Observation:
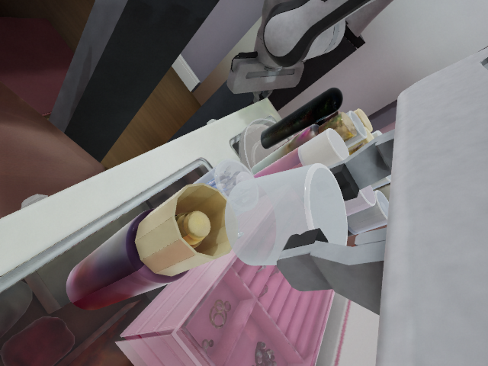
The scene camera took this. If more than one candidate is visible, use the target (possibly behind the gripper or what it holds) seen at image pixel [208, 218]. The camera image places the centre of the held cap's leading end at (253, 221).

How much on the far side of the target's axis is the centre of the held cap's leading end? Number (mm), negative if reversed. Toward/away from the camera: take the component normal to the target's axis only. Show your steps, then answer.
Leading end at (253, 221), target at (208, 218)
Gap along the axis ≈ 8.2 mm
Pushed straight on, it lands at (243, 226)
Its miss has a component of 28.3 px farther from the camera
Scale that way ≈ 1.26 px/mm
Offset = 28.3 / 1.26 = 22.5 mm
Final answer: 22.5
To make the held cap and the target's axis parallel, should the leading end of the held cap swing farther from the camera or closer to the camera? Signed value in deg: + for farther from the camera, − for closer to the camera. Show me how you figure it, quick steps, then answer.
Leading end at (253, 221)
30 mm back along its center line: (299, 215)
If it were straight, that would be at (293, 202)
The difference has a component of 1.1 px farther from the camera
At about 1.02 px/mm, that's 1.1 / 1.02 = 1.1 mm
Its rear end leans asin(1.1 / 30) = 2° that way, so its leading end points closer to the camera
Final answer: 2
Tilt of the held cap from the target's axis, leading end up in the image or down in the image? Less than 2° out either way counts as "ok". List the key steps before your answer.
Leading end at (253, 221)
30 mm back along its center line: (299, 215)
If it were straight, that would be at (293, 202)
The difference has a component of 14.7 px down in the image
At about 1.97 px/mm, that's 14.7 / 1.97 = 7.5 mm
Its rear end leans asin(7.5 / 30) = 14° that way, so its leading end points up in the image
Final answer: Up
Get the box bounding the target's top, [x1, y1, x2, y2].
[172, 182, 238, 259]
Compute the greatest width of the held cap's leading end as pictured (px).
86
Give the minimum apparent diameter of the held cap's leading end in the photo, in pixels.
50
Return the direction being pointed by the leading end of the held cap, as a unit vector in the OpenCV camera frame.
[-0.78, 0.19, 0.60]
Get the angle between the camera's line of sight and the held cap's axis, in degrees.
54
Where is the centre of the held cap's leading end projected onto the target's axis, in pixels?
(217, 213)
